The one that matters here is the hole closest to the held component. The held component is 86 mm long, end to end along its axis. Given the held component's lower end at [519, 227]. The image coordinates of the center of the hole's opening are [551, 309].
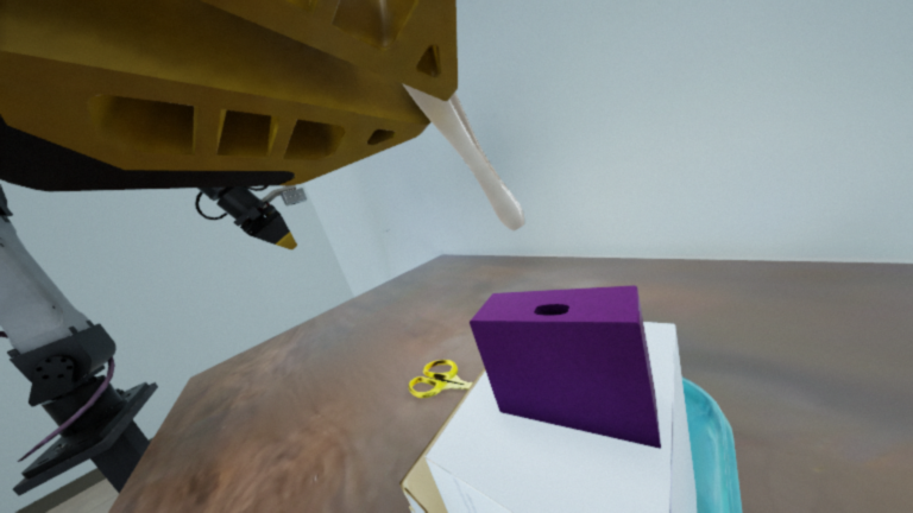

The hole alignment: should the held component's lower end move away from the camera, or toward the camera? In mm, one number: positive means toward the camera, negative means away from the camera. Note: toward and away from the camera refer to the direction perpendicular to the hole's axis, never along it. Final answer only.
-4.0

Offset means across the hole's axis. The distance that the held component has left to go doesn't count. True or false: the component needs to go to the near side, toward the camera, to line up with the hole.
False

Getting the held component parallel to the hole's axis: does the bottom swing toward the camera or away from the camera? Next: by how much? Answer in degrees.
10° away

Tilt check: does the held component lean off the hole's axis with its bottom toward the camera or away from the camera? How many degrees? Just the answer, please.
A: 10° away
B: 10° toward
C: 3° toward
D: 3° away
B

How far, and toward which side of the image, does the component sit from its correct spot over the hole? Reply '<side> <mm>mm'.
left 2.6mm

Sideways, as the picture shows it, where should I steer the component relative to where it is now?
Further right

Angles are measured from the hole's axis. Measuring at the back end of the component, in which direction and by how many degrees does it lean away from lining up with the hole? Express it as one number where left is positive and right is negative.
+17°

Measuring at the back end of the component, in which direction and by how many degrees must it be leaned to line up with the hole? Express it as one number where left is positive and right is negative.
-17°
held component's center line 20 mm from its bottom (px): [476, 161]
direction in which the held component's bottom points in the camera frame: [0.53, 0.85, -0.01]
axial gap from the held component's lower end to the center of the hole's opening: 26.2 mm
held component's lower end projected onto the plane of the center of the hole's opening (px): [543, 318]
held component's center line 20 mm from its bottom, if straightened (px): [497, 147]
